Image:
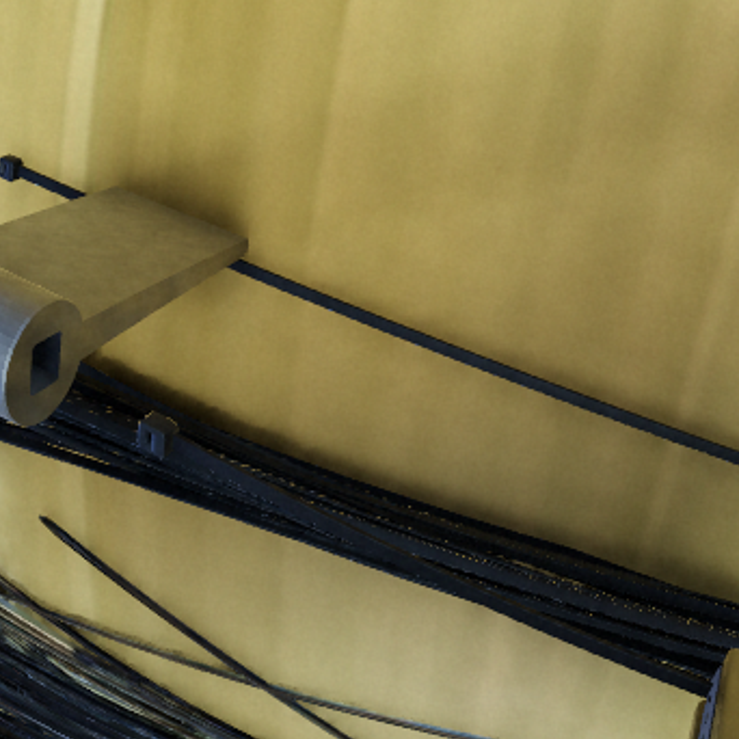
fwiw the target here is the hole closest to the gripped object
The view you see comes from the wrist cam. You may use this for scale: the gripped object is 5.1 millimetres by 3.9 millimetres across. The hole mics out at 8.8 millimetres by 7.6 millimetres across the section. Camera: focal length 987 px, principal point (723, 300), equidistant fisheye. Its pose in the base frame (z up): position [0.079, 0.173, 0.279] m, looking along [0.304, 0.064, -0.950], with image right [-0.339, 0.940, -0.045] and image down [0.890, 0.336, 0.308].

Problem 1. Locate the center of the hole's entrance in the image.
(45, 363)

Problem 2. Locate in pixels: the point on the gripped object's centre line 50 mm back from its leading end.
(432, 577)

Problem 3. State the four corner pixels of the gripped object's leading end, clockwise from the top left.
(137, 419), (152, 407), (150, 434), (135, 446)

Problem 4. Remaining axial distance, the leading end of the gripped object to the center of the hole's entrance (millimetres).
17.8 mm

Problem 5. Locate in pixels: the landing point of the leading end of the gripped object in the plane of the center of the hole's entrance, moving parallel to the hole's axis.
(55, 384)

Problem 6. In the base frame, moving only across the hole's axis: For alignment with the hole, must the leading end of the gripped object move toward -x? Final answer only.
yes

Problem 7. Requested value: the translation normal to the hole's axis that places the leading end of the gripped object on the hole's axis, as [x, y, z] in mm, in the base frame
[-4.8, 0.0, 2.8]

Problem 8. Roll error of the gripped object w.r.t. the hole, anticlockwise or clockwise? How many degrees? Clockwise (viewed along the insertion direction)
Hard to tell from this view: probably between 6° clockwise and 24° anticlockwise. A closer look or another angle would help.

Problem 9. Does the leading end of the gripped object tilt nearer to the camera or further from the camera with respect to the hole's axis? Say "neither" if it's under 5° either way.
neither

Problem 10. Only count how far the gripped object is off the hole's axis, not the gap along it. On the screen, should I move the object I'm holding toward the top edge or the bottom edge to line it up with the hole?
top

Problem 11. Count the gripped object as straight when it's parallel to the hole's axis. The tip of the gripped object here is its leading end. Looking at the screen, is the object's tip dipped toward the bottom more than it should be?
No

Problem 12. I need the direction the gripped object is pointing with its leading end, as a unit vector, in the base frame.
[-0.05, -1.00, -0.05]

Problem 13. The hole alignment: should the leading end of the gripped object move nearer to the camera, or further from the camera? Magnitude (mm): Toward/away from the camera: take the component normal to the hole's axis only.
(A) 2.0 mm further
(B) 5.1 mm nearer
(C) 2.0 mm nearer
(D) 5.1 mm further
B

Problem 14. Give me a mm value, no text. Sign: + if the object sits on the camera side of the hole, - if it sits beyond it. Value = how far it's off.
-5.1

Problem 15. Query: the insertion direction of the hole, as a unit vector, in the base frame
[0.00, -1.00, 0.00]
